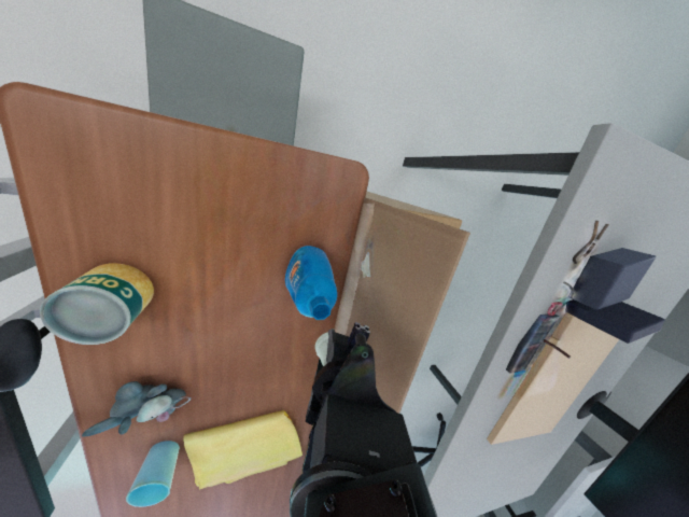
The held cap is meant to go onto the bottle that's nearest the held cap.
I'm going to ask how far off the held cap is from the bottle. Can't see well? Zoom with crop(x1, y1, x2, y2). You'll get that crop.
crop(260, 270, 370, 380)
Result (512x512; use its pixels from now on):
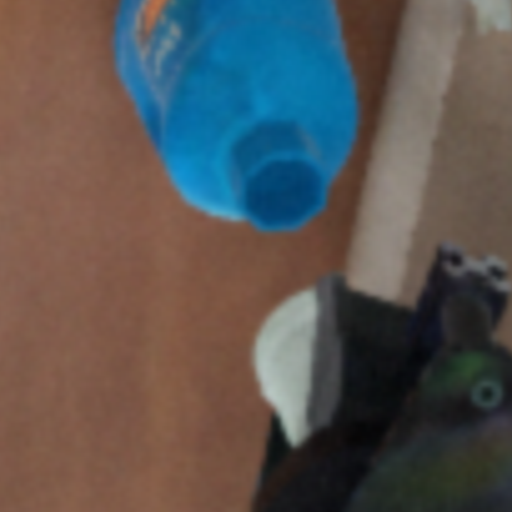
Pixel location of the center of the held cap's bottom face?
(320, 341)
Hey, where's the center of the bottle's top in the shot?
(283, 192)
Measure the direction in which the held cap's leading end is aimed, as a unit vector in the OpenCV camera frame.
[-0.28, -0.30, 0.91]
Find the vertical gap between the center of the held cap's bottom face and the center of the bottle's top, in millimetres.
30.5
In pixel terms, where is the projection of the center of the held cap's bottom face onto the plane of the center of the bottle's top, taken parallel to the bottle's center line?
(288, 244)
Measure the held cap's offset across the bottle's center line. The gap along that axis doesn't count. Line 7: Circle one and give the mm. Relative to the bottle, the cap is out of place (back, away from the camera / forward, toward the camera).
Back, away from the camera, 13.4 mm
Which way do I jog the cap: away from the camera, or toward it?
toward
